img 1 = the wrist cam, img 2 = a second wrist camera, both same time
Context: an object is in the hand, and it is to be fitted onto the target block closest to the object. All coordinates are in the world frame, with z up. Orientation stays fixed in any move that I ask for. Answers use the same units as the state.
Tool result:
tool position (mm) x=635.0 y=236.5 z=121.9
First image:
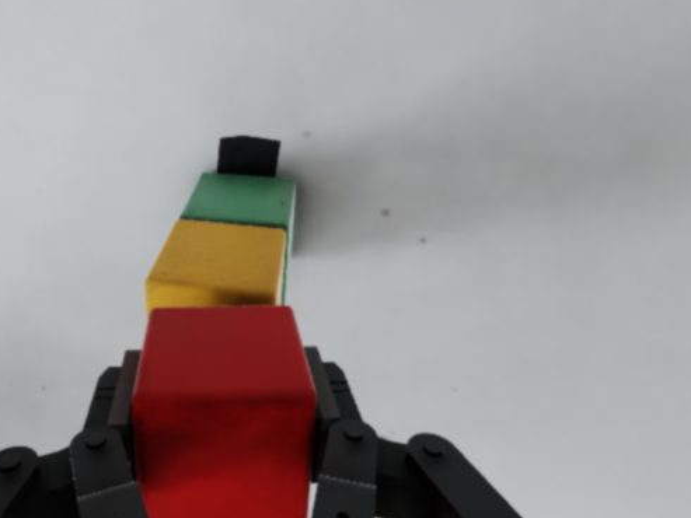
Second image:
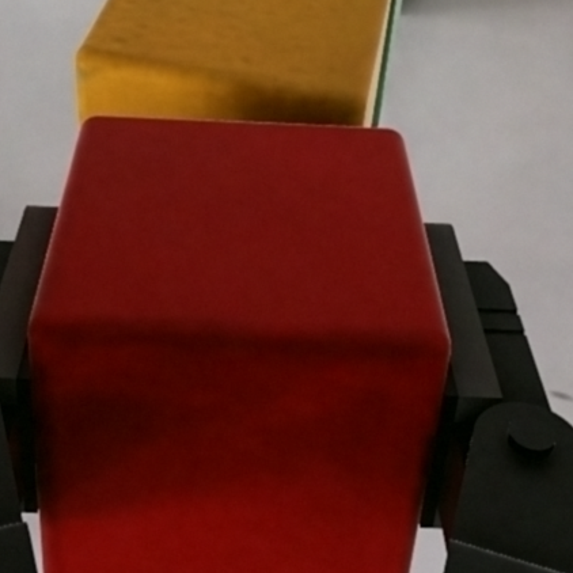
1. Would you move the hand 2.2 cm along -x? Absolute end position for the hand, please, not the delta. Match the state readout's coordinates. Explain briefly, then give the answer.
Now at x=635.0 y=236.5 z=121.9
Move by x=-22.0 y=0.0 z=0.0
x: 635.0 - 22.0 = 613.0
y: 236.5 + 0.0 = 236.5
z: 121.9 + 0.0 = 121.9
=> x=613.0 y=236.5 z=121.9
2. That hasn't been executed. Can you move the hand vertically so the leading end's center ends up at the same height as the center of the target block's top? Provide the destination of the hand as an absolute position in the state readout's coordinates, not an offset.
x=635.0 y=236.5 z=107.3
